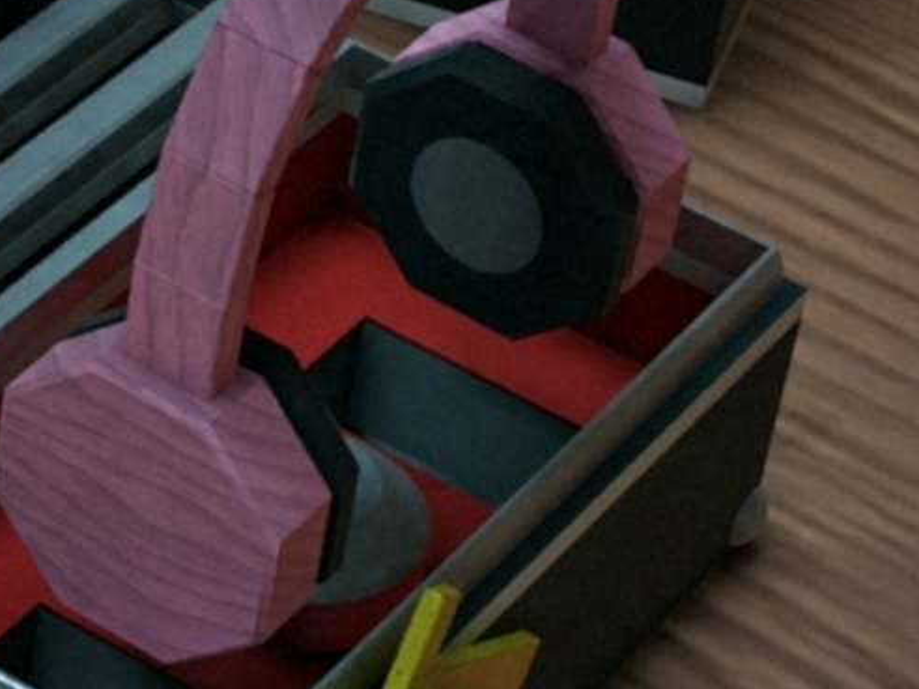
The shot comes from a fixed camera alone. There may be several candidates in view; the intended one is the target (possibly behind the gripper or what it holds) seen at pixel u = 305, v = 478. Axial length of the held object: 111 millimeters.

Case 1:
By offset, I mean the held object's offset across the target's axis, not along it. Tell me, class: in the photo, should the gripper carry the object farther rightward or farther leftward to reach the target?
It should carry it farther leftward.
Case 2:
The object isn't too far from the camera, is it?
Yes, it is.
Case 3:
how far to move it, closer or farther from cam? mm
closer, 1 mm
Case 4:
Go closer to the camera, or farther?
Closer.
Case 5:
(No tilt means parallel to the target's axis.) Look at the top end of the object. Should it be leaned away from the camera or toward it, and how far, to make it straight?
Away from the camera, 2 degrees
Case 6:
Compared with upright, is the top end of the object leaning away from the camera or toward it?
toward
